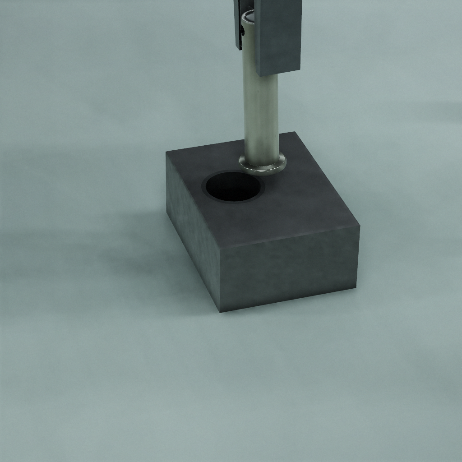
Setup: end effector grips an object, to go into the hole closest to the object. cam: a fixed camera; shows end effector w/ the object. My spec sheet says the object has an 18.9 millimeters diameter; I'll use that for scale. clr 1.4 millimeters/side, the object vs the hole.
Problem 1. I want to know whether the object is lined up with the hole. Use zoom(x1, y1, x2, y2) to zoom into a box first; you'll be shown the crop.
zoom(130, 40, 320, 230)
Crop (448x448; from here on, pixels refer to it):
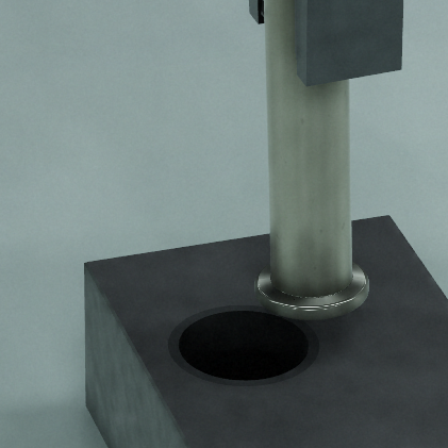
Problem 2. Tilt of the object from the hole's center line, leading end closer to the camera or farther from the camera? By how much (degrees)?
closer, 1.7°
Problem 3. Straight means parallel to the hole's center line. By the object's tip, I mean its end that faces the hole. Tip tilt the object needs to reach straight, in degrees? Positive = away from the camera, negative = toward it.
+1.7°
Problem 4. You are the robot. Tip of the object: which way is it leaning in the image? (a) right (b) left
a
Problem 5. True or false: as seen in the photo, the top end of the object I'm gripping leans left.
True
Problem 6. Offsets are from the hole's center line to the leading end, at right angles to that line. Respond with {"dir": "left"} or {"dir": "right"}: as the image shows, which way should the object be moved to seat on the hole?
{"dir": "left"}
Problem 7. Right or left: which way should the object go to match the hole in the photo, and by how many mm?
Left, 11.1 mm
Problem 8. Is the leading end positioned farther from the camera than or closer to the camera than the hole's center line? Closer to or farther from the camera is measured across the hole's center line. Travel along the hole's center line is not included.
farther
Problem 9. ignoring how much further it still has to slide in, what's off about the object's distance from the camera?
it's too far
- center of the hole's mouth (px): (243, 345)
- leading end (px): (311, 293)
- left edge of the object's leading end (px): (254, 294)
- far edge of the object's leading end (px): (312, 265)
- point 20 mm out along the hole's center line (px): (245, 241)
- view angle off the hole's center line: 57.6°
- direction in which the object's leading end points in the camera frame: [0.03, 0.85, 0.53]
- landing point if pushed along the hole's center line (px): (310, 335)
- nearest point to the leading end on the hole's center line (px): (244, 302)
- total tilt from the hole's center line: 2.9°
